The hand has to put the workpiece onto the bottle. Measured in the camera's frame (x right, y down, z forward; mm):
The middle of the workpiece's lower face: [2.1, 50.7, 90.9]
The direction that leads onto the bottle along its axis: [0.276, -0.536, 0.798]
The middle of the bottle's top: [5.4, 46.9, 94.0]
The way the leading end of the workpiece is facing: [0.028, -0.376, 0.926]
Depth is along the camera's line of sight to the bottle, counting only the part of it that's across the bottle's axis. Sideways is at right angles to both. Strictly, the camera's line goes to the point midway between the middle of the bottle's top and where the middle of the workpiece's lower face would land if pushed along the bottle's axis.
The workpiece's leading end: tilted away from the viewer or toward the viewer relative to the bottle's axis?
Away
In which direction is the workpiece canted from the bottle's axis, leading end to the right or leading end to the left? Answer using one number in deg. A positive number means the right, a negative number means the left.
-12.7
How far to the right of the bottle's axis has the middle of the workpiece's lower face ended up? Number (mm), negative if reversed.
-1.8
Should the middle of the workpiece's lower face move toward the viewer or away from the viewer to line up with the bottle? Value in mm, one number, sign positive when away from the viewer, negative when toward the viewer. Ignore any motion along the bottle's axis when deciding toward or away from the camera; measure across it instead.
-1.6
